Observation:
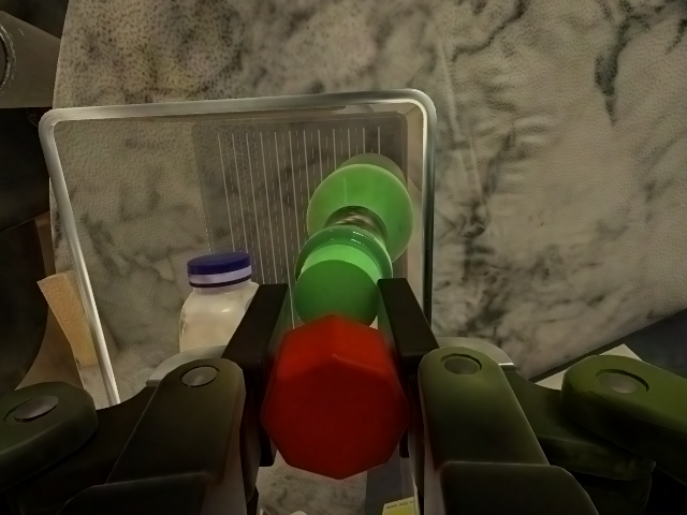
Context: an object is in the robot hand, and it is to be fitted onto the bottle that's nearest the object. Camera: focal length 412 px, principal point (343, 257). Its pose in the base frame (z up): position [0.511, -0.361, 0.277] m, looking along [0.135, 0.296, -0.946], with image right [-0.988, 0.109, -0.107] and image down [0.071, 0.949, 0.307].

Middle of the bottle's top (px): (335, 300)
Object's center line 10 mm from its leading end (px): (335, 409)
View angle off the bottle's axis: 25°
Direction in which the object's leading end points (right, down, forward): [-0.02, -0.30, 0.95]
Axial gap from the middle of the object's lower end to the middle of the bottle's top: 28 mm
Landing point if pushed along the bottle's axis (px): (349, 309)
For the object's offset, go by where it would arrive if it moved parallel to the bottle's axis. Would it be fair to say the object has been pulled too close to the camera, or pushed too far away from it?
pushed
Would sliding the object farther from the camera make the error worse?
Yes
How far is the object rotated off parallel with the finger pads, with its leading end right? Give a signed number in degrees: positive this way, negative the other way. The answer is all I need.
0
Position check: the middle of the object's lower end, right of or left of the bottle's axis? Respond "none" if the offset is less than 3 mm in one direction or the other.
Right
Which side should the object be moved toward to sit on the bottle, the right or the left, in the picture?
left
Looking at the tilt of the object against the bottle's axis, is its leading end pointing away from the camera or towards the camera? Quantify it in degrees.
Away, 2°
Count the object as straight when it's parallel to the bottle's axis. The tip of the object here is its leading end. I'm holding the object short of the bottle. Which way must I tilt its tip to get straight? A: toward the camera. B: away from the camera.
A
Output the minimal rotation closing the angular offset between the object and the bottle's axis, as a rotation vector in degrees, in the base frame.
[0, 8, 0]
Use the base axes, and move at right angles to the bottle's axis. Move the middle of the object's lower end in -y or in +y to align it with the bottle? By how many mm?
-y, 3 mm
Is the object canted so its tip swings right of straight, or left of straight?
Left
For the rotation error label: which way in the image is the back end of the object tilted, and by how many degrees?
Right, 7°
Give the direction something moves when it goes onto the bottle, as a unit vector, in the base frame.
[0.00, 0.00, -1.00]
